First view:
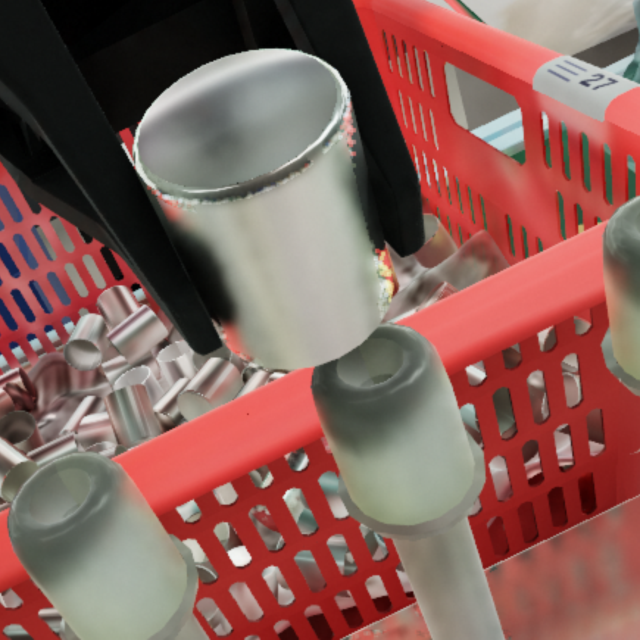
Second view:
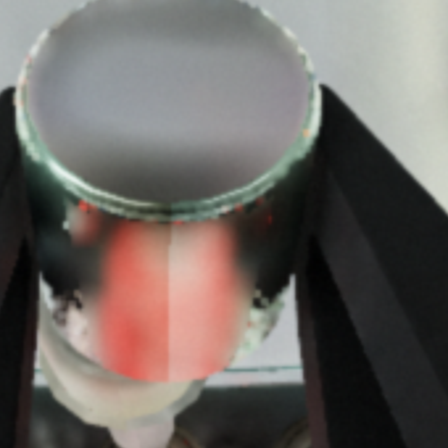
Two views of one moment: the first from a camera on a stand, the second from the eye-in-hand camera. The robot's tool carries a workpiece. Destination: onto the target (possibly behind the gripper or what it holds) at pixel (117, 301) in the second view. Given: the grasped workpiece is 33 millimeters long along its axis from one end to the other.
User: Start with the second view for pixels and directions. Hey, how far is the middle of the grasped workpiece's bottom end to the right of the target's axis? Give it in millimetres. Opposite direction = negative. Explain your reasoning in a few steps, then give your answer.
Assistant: Lower end at (166, 273), target at (117, 301)
Gap along the axis ≈ 15.5 mm
Pushed straight on, it lands at (166, 306)
Its miss has a component of 48.8 px to the right
Scale that way ≈ 8.6 px/mm
Offset = 48.8 / 8.6 = 5.7 mm
So: 5.7
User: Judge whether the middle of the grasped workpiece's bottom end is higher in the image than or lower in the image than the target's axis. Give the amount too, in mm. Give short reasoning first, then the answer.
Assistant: Lower end at (166, 273), target at (117, 301)
Gap along the axis ≈ 15.5 mm
Pushed straight on, it lands at (166, 306)
Its miss has a component of 4.1 px toward the bottom of the picture
Scale that way ≈ 8.03 px/mm
Offset = 4.1 / 8.03 = 0.5 mm
So: 0.5 mm lower
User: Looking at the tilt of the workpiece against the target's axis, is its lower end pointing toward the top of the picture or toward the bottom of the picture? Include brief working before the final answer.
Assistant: Lower end at (166, 273)
30 mm back along its center line: (167, 101)
If it were straight, that would be at (165, 179)
The difference has a component of 82.3 px toward the top of the picture
At about 11.14 px/mm, that's 82.3 / 11.14 = 7.4 mm
Its top leans asin(7.4 / 30) = 14° that way, so its lower end points toward the bottom of the picture
So: Down
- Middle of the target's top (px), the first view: (368, 358)
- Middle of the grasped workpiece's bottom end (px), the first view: (300, 293)
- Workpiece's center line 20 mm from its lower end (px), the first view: (263, 191)
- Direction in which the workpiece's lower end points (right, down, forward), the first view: [0.30, 0.63, 0.72]
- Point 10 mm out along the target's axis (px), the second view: (113, 281)
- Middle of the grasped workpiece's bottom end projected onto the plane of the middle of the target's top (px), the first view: (332, 372)
